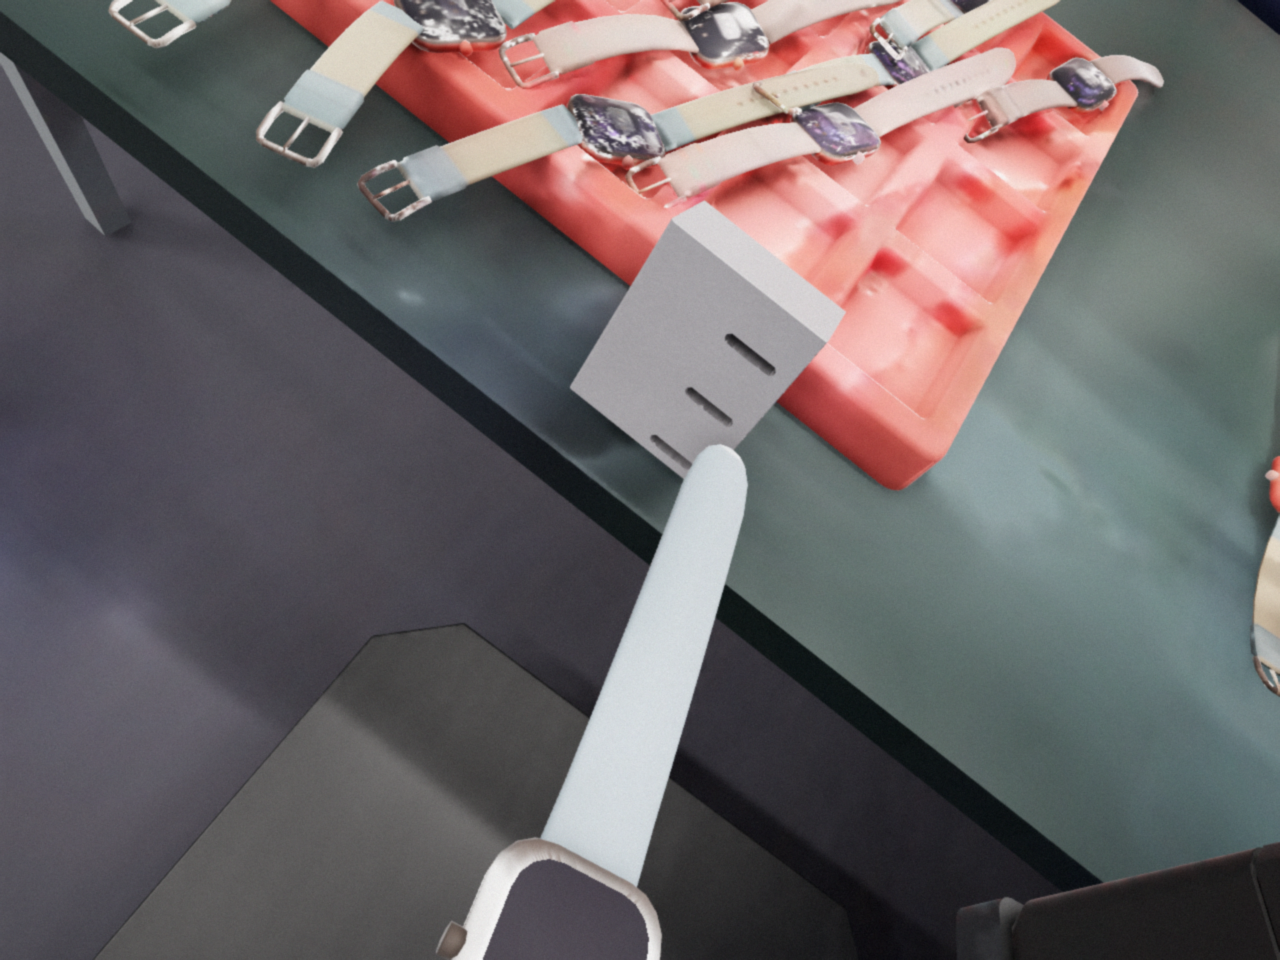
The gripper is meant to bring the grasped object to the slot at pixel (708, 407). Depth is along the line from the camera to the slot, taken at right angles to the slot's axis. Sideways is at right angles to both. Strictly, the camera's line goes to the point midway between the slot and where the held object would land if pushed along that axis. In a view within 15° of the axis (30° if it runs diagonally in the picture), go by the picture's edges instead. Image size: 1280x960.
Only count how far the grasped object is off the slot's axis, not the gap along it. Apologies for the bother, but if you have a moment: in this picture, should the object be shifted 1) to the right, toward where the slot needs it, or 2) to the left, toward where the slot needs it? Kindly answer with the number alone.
2
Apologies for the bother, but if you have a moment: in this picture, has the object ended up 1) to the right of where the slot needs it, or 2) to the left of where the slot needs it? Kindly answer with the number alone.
1
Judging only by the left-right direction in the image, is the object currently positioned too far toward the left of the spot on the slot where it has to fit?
No
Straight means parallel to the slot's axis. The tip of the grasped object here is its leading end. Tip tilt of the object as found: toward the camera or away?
As found, the tip is tilted 4° toward the camera.
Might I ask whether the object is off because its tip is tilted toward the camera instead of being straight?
Yes
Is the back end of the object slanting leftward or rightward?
It slants rightward.
